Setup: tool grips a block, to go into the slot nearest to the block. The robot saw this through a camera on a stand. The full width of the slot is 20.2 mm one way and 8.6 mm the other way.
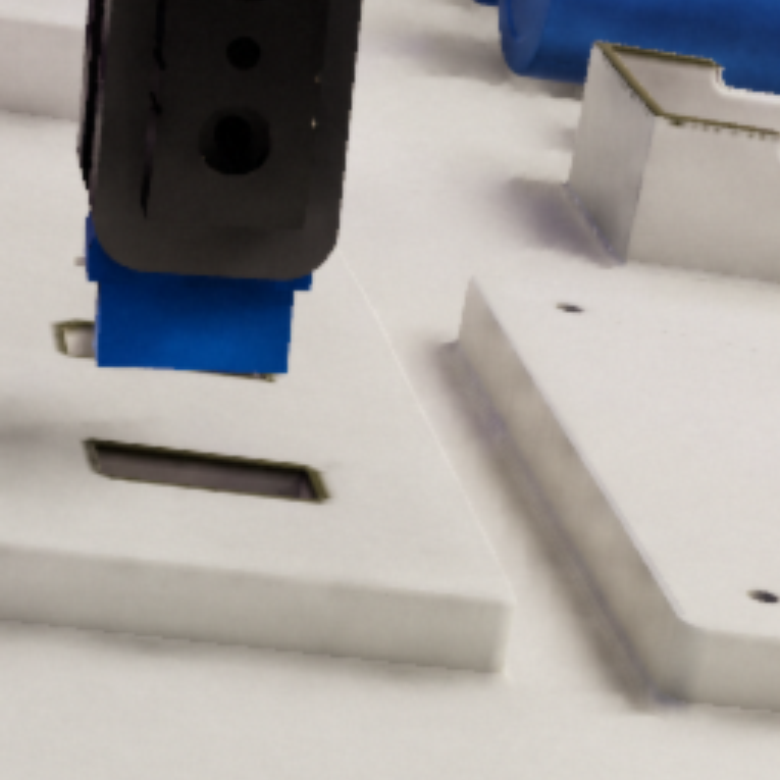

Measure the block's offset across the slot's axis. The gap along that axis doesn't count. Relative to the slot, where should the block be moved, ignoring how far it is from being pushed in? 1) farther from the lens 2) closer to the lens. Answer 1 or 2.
2

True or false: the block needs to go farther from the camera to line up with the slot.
False

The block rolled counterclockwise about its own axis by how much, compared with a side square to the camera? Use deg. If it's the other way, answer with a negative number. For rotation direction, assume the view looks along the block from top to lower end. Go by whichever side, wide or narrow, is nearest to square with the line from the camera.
8

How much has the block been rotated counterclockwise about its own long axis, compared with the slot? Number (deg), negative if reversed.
-1

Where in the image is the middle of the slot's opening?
(206, 470)

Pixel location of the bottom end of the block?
(189, 359)

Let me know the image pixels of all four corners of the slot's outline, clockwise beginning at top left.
(93, 442), (305, 468), (319, 499), (103, 473)

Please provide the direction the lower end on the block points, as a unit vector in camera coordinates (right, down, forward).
[-0.14, 0.93, 0.34]

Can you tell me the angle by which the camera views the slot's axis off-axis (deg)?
72°

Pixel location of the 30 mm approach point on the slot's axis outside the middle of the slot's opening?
(261, 167)

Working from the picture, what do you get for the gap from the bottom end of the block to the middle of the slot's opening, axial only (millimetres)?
9.7 mm

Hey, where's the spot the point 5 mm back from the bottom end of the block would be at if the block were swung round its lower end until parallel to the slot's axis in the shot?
(198, 309)

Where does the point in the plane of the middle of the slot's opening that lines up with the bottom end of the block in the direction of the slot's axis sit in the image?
(172, 456)

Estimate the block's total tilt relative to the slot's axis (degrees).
6°
